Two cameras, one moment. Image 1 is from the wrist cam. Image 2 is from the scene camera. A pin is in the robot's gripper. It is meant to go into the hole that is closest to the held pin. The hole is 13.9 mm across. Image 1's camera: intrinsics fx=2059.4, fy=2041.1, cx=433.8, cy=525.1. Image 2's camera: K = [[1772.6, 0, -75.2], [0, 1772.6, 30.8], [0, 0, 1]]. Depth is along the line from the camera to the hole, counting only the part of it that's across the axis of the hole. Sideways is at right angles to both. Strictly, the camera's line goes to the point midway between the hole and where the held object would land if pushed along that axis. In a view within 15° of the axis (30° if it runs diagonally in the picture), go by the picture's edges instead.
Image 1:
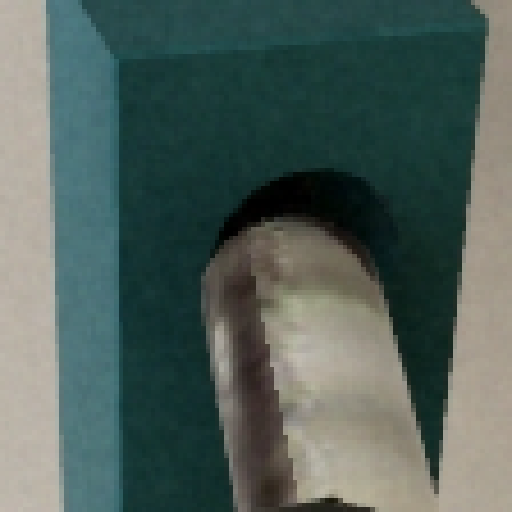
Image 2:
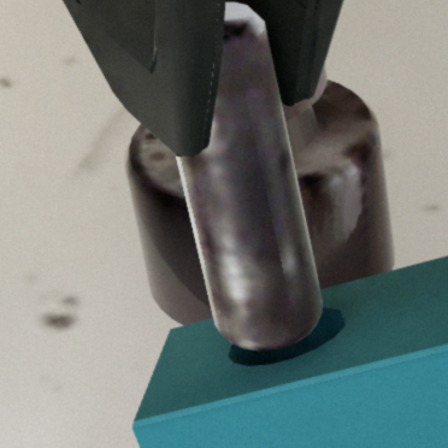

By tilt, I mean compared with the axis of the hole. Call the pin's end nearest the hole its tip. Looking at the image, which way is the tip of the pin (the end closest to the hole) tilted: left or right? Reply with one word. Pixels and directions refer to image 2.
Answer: left
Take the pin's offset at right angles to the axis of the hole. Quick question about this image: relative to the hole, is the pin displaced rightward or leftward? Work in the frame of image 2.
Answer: It's displaced leftward.
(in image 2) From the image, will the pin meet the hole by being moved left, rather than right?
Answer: No
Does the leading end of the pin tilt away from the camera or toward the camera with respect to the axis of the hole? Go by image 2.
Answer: Away
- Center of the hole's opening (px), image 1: [305, 258]
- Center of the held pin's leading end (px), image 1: [286, 272]
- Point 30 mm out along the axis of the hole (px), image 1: [468, 509]
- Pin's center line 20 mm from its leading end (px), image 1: [331, 484]
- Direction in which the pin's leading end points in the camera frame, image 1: [-0.19, -0.74, 0.64]
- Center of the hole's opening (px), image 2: [287, 336]
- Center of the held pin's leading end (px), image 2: [271, 324]
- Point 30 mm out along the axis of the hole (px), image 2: [194, 94]
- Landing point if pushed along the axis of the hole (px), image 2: [279, 346]
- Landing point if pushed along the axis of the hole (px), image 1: [274, 253]
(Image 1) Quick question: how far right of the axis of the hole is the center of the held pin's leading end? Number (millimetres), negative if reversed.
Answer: -1.7
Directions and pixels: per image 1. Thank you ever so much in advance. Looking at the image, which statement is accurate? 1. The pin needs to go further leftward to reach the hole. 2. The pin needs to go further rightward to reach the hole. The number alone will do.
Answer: 2
